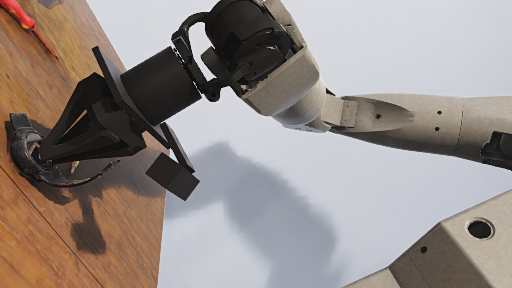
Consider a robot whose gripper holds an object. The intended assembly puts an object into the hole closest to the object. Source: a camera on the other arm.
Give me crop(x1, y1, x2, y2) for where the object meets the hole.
crop(0, 100, 100, 200)
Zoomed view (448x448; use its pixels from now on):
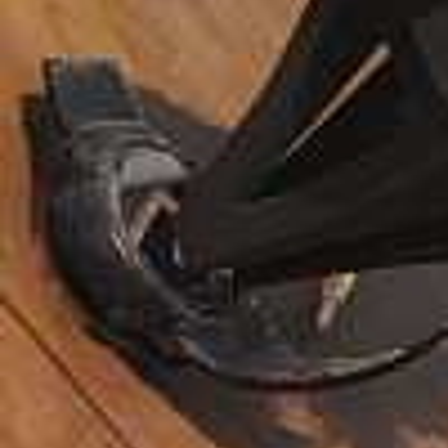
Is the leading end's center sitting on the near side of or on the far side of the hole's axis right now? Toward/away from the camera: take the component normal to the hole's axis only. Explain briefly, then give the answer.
Leading end at (195, 246), hole at (182, 231)
Gap along the axis ≈ 3.7 mm
Pushed straight in, it lands at (179, 254)
Its miss has a component of 14.9 px to the near side
Scale that way ≈ 2.53 px/mm
Offset = 14.9 / 2.53 = 5.9 mm
Final answer: near side
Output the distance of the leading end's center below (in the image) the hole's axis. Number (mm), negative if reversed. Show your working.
Leading end at (195, 246), hole at (182, 231)
Gap along the axis ≈ 3.7 mm
Pushed straight in, it lands at (179, 254)
Its miss has a component of 19.5 px toward the bottom of the picture
Scale that way ≈ 4.87 px/mm
Offset = 19.5 / 4.87 = 4.0 mm
Final answer: 4.0
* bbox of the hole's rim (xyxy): [119, 154, 241, 307]
